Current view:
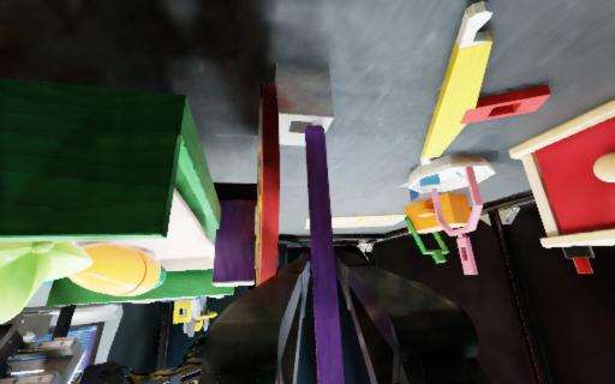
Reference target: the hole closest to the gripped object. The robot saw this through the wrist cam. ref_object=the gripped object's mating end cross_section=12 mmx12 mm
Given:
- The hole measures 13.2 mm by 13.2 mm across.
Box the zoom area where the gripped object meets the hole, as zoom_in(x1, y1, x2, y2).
zoom_in(230, 90, 360, 220)
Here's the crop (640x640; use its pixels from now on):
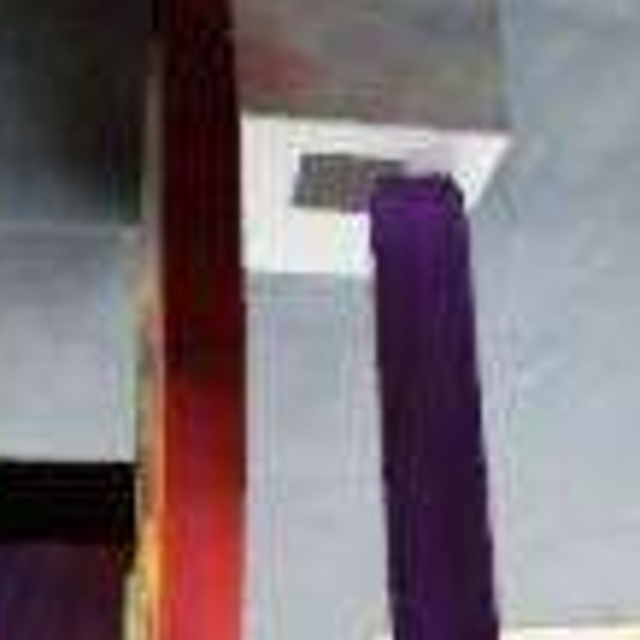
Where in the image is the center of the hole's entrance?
(346, 184)
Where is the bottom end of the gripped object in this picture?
(415, 191)
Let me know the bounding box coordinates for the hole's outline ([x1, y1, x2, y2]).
[287, 150, 409, 215]
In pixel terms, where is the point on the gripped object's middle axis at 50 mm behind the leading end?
(439, 580)
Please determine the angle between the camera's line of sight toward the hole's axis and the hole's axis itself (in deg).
58°
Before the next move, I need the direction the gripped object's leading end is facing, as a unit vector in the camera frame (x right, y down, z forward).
[-0.05, -0.96, 0.26]
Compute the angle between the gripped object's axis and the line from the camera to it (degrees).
61°
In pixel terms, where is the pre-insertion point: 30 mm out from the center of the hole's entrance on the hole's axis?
(357, 407)
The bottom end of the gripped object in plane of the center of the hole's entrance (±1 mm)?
yes
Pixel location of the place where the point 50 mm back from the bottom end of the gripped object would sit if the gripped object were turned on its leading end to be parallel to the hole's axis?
(440, 576)
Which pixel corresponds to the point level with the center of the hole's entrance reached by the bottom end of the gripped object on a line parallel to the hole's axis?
(414, 188)
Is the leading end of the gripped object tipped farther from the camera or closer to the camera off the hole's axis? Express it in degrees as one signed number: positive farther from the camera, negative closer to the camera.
-2
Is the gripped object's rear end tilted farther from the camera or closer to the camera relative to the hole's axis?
farther
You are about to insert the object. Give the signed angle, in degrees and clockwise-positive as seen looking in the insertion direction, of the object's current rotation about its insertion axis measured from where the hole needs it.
-14°
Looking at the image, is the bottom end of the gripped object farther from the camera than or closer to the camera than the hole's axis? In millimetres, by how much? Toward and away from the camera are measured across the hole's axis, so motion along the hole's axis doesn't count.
farther, 2 mm
